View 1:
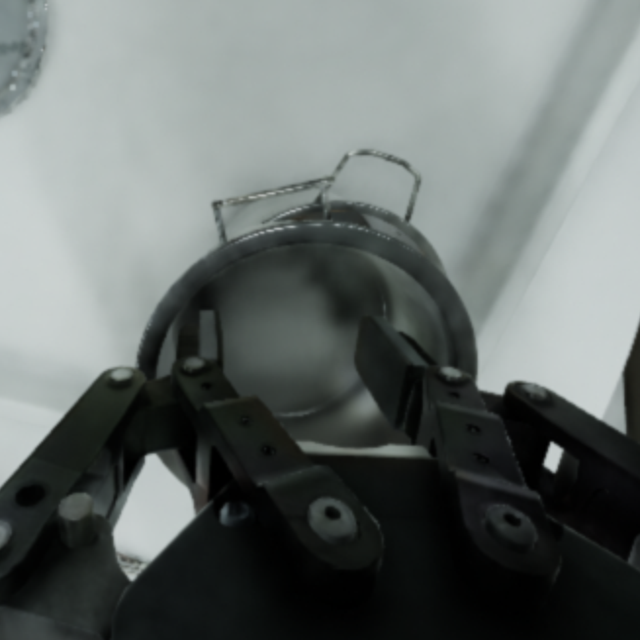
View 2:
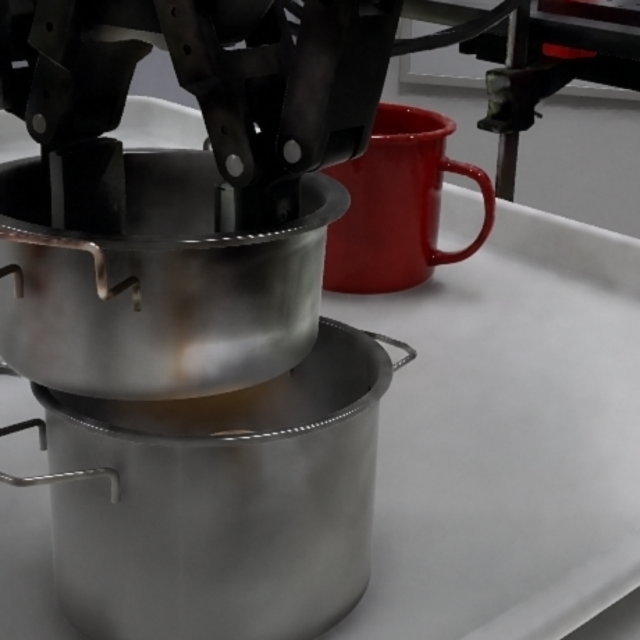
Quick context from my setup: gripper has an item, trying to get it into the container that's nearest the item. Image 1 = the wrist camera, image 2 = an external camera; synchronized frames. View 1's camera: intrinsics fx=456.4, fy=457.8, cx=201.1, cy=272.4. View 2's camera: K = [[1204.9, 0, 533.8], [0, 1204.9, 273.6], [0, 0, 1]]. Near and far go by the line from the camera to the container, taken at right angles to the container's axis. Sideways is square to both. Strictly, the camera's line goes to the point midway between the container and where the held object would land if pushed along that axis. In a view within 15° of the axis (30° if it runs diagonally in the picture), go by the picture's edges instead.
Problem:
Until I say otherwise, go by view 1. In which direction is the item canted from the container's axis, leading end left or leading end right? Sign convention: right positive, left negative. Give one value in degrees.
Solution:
0
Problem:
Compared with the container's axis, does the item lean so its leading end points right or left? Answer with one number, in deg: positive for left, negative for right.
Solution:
0
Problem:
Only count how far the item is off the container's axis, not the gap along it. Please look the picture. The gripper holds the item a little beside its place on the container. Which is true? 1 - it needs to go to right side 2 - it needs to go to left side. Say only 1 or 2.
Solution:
1
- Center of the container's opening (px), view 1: [327, 323]
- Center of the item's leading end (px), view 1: [280, 327]
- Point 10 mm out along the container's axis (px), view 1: [334, 334]
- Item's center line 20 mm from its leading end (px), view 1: [289, 351]
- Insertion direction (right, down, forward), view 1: [0.01, -0.31, 0.95]
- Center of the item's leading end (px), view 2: [162, 344]
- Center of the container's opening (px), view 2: [218, 362]
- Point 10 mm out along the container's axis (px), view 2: [218, 328]
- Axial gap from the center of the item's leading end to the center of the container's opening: 0.16 cm
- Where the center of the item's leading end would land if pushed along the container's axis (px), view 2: [162, 349]
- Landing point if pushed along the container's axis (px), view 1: [280, 325]
